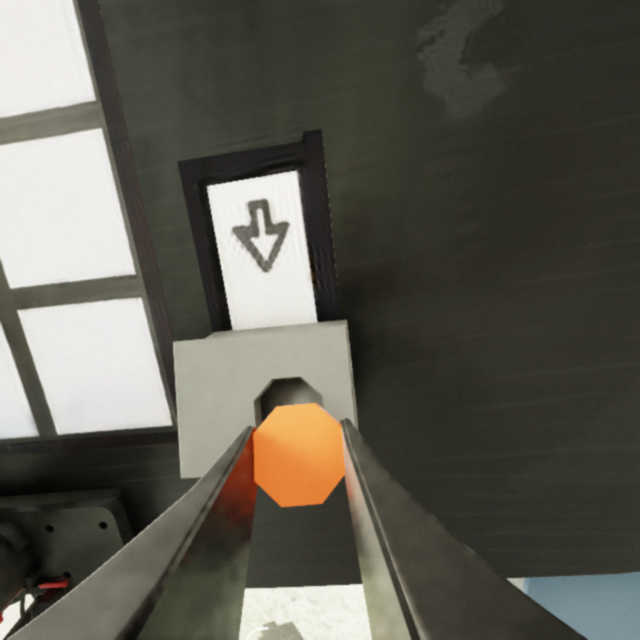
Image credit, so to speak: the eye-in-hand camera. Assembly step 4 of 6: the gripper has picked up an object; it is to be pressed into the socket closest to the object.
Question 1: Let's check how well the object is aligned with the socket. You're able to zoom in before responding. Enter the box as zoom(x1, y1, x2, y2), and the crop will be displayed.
zoom(200, 330, 410, 540)
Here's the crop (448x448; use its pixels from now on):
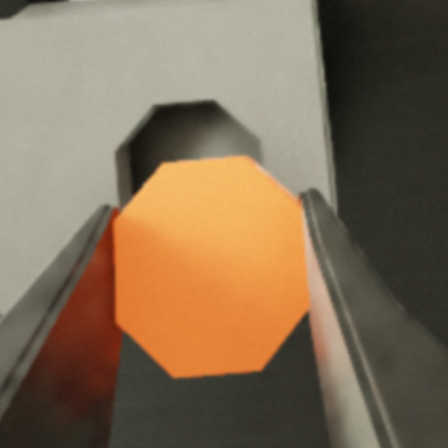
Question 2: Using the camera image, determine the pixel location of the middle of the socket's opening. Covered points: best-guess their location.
[189, 176]
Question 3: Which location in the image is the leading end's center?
[219, 246]
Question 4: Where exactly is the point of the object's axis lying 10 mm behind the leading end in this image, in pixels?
[215, 254]
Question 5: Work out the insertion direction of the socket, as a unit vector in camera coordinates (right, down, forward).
[0.08, 0.07, 0.99]
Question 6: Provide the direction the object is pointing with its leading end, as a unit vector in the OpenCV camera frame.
[0.02, 0.23, 0.97]
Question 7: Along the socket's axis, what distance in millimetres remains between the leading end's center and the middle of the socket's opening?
Unclear from nearly end-on: probably 25 to 43 mm. A look from the side would help.
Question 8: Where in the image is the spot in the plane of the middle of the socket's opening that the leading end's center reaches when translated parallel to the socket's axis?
[240, 201]
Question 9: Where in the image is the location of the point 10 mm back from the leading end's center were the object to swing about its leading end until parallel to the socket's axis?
[211, 265]
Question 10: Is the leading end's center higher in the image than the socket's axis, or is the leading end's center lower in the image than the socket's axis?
Lower
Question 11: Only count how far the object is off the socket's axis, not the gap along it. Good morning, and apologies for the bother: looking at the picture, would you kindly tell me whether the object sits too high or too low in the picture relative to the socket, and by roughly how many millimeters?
Too low, by 5.1 mm
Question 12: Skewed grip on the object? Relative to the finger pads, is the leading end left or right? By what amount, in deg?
Right, 1°
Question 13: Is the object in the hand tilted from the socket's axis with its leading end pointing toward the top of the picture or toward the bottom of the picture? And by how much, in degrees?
Down, 9°
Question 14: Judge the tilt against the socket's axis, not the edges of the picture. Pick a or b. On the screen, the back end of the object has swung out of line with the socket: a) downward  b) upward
b
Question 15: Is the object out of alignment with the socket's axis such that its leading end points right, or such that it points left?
Left
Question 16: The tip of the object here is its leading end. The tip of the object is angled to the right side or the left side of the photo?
It is angled to the left side.
